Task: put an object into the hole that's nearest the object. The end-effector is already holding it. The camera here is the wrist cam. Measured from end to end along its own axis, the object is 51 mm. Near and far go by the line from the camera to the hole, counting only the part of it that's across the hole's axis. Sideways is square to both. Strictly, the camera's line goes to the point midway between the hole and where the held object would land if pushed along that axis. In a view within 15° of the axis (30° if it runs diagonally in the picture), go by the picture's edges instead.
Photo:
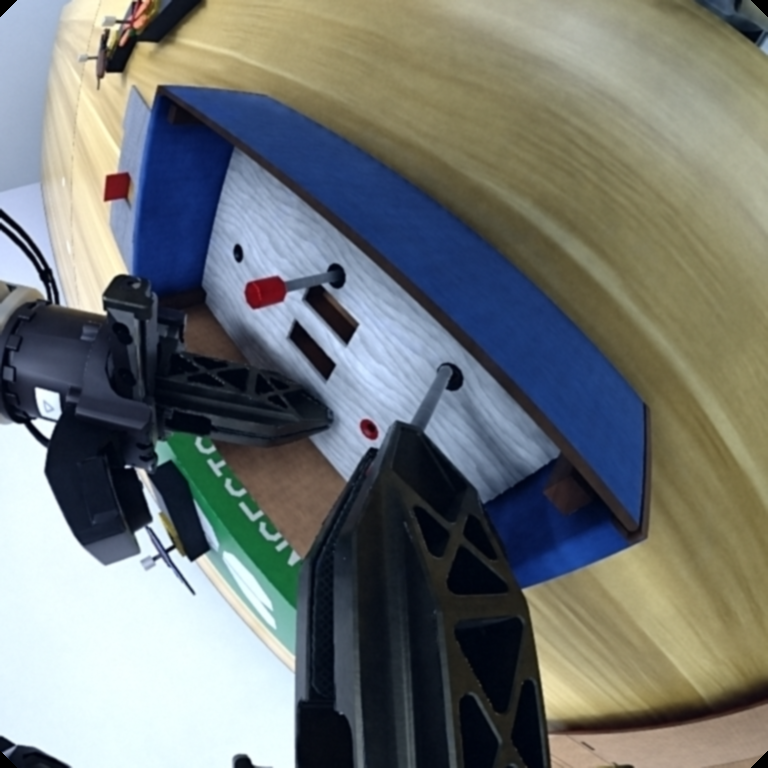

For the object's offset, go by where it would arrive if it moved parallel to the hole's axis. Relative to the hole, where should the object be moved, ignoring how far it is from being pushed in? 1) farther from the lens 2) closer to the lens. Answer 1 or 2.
1

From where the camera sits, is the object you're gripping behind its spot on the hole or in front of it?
In front

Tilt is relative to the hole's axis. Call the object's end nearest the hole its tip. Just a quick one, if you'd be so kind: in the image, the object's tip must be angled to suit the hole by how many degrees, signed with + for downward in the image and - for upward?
+14.0°

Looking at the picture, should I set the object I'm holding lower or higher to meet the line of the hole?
lower

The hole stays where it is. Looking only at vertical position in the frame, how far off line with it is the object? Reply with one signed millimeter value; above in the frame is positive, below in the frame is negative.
+3 mm

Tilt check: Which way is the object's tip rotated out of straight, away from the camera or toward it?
The tip is rotated 6.7° away from the camera.
